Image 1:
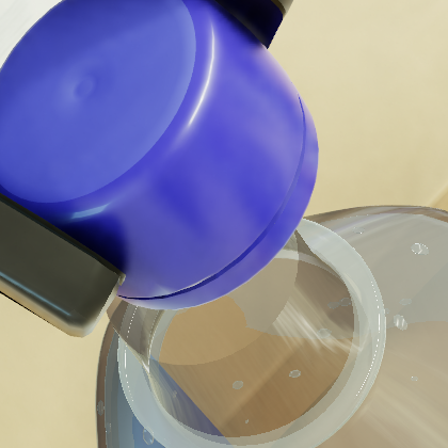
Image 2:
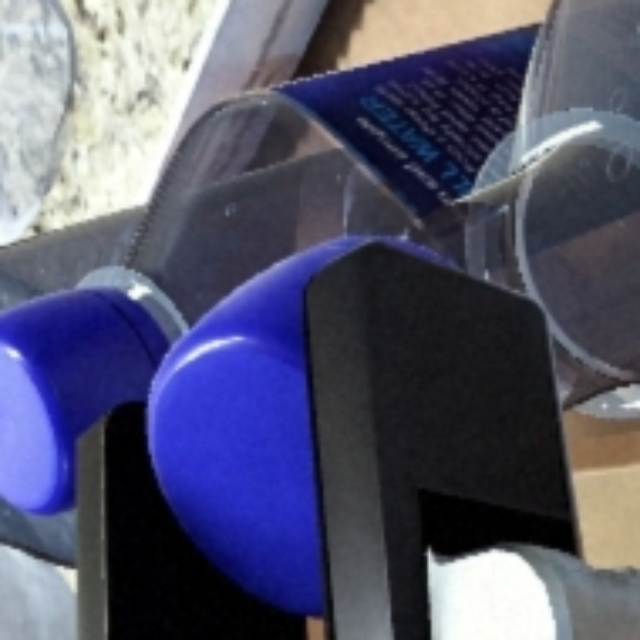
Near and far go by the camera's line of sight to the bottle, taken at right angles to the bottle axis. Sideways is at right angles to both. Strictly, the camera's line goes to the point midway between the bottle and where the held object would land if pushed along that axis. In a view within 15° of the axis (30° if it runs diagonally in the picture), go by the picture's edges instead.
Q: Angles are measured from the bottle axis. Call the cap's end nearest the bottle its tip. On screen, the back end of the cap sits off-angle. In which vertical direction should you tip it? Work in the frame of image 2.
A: Up
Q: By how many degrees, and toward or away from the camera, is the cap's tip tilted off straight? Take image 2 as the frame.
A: 7 degrees, away from the camera.
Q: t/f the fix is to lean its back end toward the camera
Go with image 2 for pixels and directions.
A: false
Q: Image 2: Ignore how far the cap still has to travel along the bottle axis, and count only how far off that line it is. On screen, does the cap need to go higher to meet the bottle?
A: Yes
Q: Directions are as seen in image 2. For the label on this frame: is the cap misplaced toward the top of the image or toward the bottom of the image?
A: Bottom
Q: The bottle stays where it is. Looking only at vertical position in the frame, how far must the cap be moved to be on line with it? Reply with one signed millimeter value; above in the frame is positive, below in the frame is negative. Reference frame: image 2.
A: +1.5 mm
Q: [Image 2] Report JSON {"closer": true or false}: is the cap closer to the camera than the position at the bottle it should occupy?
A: {"closer": false}
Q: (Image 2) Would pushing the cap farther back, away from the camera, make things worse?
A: Yes
